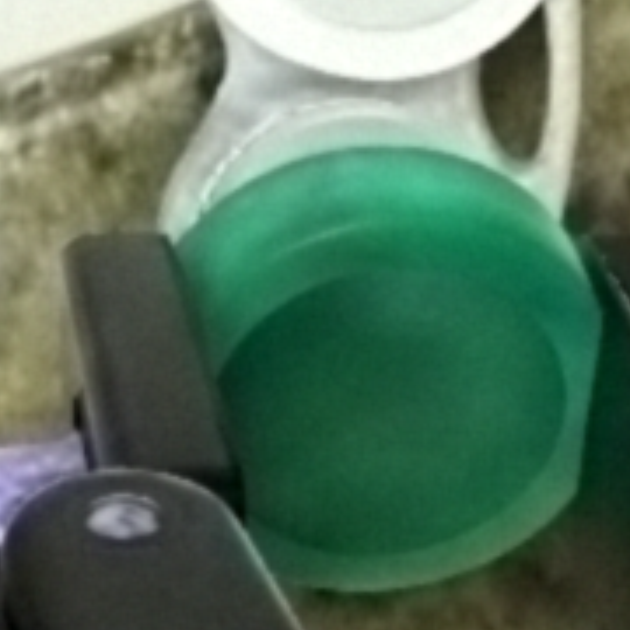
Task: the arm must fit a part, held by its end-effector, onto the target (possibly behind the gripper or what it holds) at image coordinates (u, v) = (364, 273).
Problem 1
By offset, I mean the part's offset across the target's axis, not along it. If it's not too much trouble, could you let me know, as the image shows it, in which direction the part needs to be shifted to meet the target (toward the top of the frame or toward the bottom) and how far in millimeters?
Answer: Toward the top of the frame, 1 mm
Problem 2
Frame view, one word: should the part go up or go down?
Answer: up
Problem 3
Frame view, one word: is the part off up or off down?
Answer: down
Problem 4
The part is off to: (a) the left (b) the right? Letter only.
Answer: a
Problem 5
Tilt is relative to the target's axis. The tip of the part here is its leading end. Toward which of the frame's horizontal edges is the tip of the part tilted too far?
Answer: Toward the top edge
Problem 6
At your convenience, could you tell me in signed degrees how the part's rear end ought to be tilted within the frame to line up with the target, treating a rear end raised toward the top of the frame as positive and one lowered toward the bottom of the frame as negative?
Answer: +28°
